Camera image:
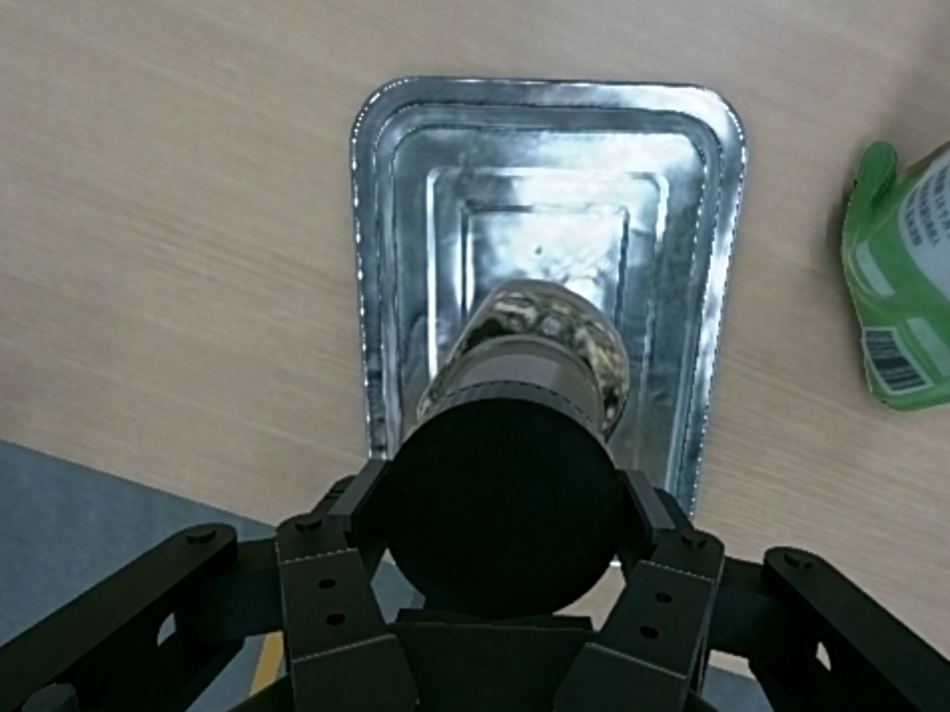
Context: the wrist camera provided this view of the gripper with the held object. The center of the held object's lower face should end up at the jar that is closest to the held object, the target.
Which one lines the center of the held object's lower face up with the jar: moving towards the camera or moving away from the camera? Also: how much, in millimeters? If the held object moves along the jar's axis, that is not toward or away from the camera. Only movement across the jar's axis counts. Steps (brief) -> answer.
Leading end at (505, 485), jar at (519, 431)
Gap along the axis ≈ 33.6 mm
Pushed straight on, it lands at (509, 439)
Its miss has a component of 8.8 px away from the camera
Scale that way ≈ 2.65 px/mm
Offset = 8.8 / 2.65 = 3.3 mm
So: Towards, 3.3 mm
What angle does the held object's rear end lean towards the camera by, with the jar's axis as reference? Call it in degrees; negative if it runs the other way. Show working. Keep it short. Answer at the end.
If it were straight, the held object would be seen about 29° from end-on
It's seen about 24° from end-on
Its rear end leans 29 - 24 = 5° towards the camera, so its leading end points away from the camera
So: +5
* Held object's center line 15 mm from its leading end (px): (503, 509)
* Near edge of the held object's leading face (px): (511, 379)
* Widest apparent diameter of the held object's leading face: 218 px
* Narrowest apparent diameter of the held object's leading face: 202 px
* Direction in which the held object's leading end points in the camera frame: [0.01, -0.22, 0.97]
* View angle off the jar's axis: 23 deg
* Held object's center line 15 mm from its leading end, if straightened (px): (502, 513)
